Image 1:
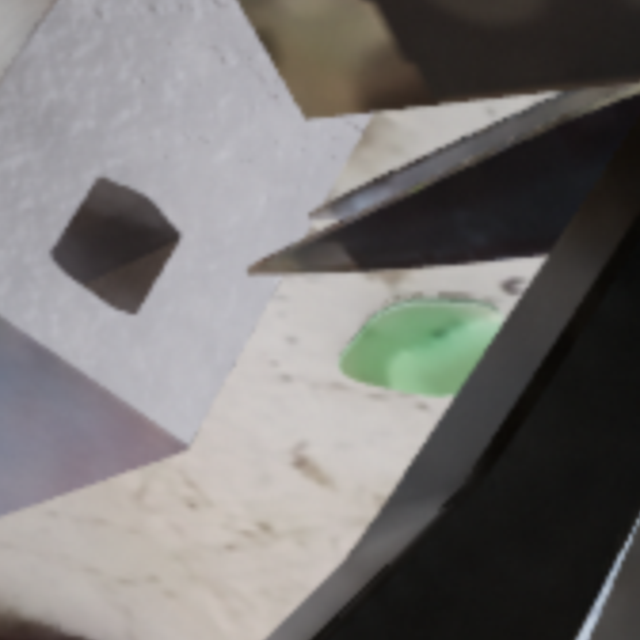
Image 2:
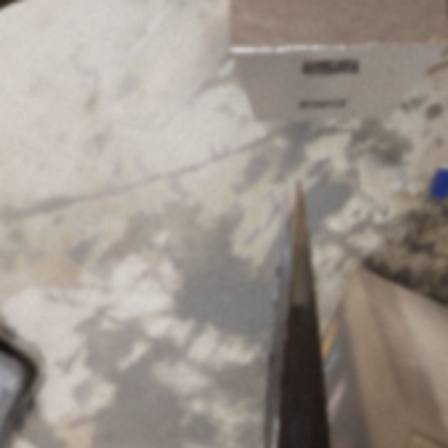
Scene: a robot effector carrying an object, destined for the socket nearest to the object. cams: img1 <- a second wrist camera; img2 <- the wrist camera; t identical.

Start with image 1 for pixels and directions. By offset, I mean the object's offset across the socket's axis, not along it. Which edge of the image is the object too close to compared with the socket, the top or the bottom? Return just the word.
bottom
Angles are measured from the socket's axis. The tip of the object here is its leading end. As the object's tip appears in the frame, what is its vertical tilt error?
Tip tilted up
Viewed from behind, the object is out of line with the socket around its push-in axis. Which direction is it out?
Clockwise
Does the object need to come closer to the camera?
Yes.
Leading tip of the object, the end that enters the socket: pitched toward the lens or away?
Away
